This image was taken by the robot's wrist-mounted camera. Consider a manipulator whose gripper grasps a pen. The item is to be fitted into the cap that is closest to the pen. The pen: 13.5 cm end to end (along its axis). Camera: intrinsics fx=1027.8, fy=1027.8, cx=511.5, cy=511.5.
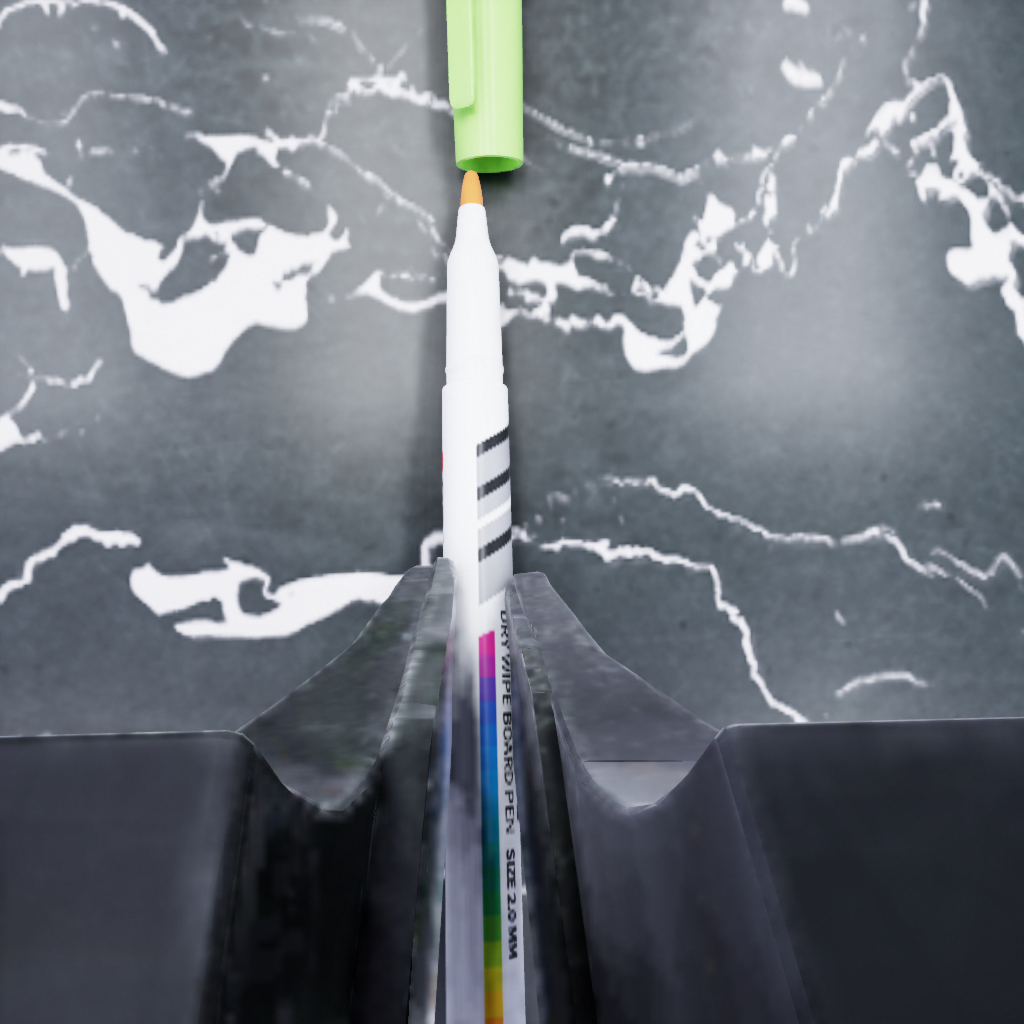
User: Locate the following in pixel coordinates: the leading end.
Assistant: (471,171)
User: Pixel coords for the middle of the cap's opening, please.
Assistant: (489,164)
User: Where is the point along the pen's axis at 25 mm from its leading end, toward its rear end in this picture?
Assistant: (473,321)
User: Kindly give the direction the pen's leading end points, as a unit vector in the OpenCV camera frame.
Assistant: [-0.02, -0.98, 0.20]
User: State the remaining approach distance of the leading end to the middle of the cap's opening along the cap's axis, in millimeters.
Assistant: 1.8 mm
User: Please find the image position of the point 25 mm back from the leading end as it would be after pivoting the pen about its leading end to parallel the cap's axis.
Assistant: (476,332)
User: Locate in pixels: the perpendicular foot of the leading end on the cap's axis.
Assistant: (490,176)
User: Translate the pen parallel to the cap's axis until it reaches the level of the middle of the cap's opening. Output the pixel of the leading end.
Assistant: (470,159)
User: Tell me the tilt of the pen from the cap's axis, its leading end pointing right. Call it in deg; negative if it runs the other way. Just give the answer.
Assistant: 0
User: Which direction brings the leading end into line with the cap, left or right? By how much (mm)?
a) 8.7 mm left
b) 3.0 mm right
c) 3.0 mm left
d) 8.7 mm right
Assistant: b
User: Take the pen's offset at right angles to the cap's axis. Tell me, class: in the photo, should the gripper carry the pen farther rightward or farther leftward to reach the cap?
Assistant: It should carry it farther rightward.
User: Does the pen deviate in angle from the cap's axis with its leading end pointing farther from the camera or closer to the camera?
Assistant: Farther
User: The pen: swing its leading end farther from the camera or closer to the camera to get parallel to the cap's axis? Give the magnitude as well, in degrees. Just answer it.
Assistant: 16 deg closer
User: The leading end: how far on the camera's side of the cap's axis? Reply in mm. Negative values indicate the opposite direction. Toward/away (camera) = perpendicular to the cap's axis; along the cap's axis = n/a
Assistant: 3.1
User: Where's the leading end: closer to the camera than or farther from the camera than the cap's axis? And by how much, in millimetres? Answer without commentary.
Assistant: 3.1 mm closer
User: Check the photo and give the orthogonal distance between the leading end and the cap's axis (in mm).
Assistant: 4.3
